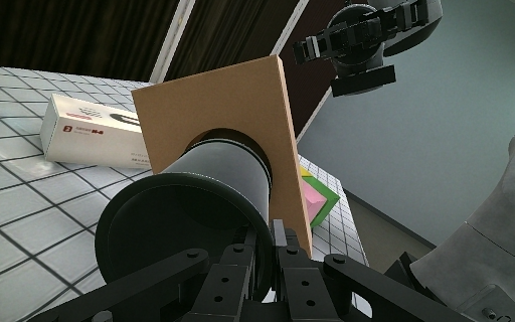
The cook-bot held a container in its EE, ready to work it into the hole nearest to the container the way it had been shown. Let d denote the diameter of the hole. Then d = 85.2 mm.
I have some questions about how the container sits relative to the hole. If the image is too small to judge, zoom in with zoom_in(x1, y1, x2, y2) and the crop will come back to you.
zoom_in(70, 40, 310, 280)
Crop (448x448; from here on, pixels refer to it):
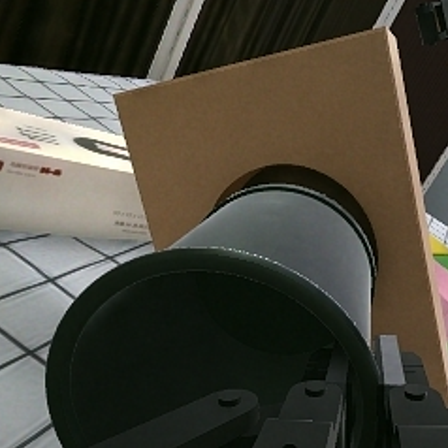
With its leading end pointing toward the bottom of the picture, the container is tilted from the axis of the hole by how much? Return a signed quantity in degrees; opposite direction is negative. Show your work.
Leading end at (282, 274)
50 mm back along its center line: (256, 329)
If it were straight, that would be at (233, 318)
The difference has a component of 9.2 px toward the bottom of the picture
At about 2.67 px/mm, that's 9.2 / 2.67 = 3.4 mm
Its tail end leans asin(3.4 / 50) = 4° that way, so its leading end points toward the top of the picture
So: -4
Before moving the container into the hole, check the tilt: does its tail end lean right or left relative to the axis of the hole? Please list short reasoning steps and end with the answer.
Leading end at (282, 274)
50 mm back along its center line: (256, 329)
If it were straight, that would be at (233, 318)
The difference has a component of 21.1 px right
At about 2.68 px/mm, that's 21.1 / 2.68 = 7.9 mm
Its tail end leans asin(7.9 / 50) = 9° that way, so its leading end points left
So: right
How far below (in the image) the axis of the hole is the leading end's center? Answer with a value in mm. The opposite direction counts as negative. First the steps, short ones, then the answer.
Leading end at (282, 274), hole at (288, 255)
Gap along the axis ≈ 12.4 mm
Pushed straight in, it lands at (291, 266)
Its miss has a component of 11.3 px toward the bottom of the picture
Scale that way ≈ 2.05 px/mm
Offset = 11.3 / 2.05 = 5.5 mm
So: 5.5
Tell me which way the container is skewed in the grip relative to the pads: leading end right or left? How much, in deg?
0 degrees
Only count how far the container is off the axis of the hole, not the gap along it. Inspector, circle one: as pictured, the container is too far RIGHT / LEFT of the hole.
Right
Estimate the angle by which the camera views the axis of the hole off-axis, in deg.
25 degrees
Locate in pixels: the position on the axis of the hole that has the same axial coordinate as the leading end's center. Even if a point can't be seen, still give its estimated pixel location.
(279, 262)
